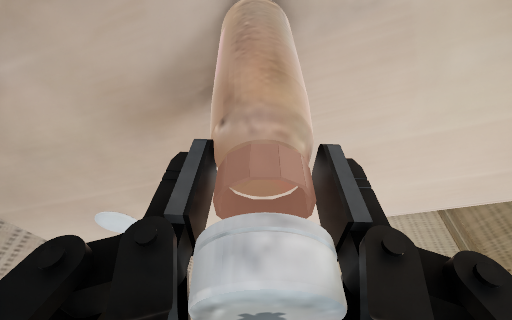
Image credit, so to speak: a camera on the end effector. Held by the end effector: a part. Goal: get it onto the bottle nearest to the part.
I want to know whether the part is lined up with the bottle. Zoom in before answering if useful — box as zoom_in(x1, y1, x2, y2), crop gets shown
zoom_in(110, 90, 340, 320)
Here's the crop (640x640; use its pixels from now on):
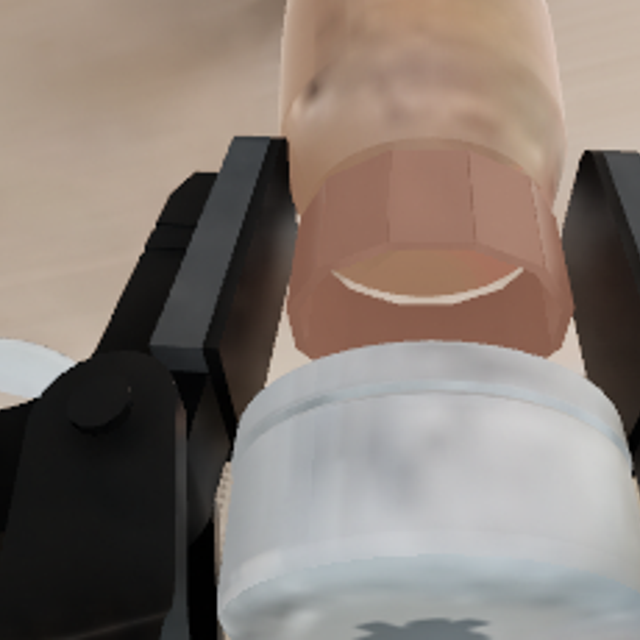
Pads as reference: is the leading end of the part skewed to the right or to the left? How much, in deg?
1.3° left
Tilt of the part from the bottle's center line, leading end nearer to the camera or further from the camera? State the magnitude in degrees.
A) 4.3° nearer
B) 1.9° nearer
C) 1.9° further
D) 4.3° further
D
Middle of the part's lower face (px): (429, 449)
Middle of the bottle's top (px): (429, 330)
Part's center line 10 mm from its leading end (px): (431, 549)
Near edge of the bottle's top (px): (428, 239)
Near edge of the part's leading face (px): (427, 338)
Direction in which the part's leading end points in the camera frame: [0.00, -0.67, 0.74]
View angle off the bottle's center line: 58.4°
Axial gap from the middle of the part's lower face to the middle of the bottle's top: 15 mm
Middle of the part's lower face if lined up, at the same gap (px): (430, 448)
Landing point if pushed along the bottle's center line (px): (428, 332)
